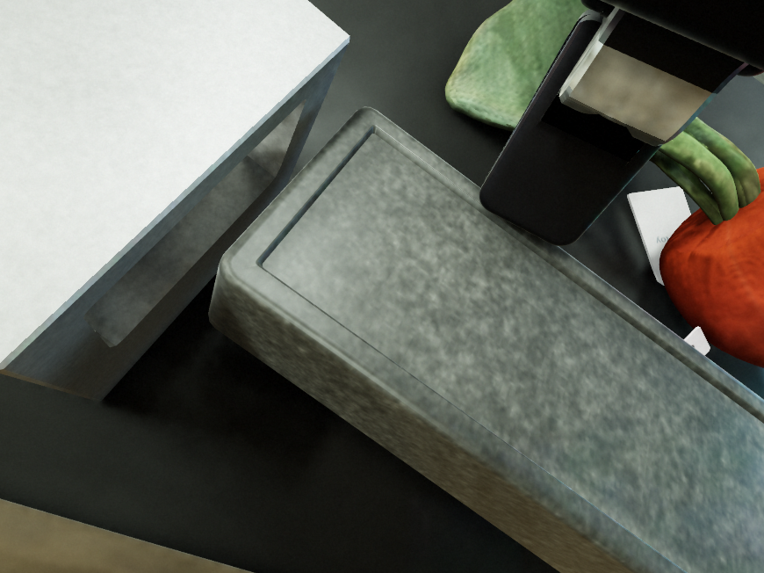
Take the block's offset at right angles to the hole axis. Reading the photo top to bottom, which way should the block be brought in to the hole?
Toward the bottom
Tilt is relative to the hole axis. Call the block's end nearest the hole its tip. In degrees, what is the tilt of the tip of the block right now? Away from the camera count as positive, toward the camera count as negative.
+2°
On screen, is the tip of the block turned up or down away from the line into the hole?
down
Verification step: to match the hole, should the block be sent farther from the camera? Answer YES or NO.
NO
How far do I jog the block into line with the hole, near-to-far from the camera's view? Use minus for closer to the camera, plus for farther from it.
-9 mm
